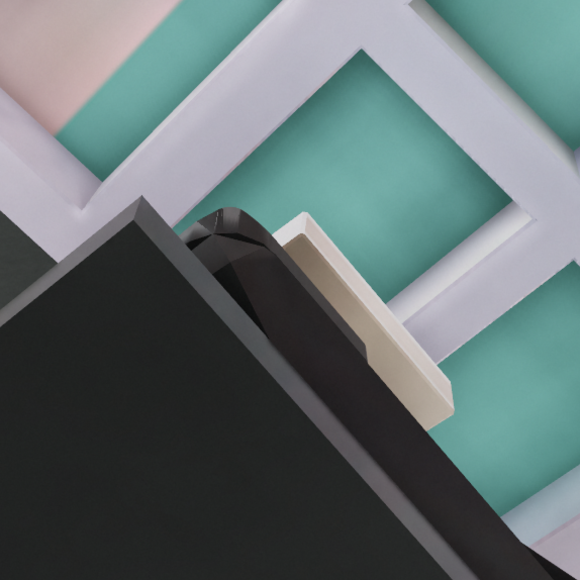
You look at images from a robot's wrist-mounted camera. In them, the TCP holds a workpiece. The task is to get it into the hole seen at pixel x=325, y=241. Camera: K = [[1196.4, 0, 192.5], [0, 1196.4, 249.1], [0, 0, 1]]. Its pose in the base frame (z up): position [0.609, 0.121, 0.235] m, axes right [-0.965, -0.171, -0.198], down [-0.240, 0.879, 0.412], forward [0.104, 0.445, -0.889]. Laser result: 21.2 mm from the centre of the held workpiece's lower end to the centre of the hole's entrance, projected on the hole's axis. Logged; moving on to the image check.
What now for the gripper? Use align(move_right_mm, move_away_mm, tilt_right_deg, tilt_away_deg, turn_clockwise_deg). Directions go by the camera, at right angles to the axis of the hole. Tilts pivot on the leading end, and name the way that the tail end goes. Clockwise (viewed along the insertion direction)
align(5.6, -18.8, -3, 3, -6)
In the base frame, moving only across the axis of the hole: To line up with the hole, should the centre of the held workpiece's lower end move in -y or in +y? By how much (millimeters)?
-y, 19 mm
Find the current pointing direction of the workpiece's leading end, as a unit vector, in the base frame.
[0.06, 0.06, -1.00]
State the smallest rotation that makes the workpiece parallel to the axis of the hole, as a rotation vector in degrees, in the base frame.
[-3, 3, 0]
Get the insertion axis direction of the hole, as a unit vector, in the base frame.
[0.00, 0.00, -1.00]
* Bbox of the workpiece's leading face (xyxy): [62, 209, 452, 540]
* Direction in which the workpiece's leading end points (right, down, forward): [0.13, -0.37, 0.92]
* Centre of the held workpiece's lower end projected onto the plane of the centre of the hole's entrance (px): (270,325)
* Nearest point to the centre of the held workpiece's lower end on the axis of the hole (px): (312,296)
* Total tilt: 5 degrees
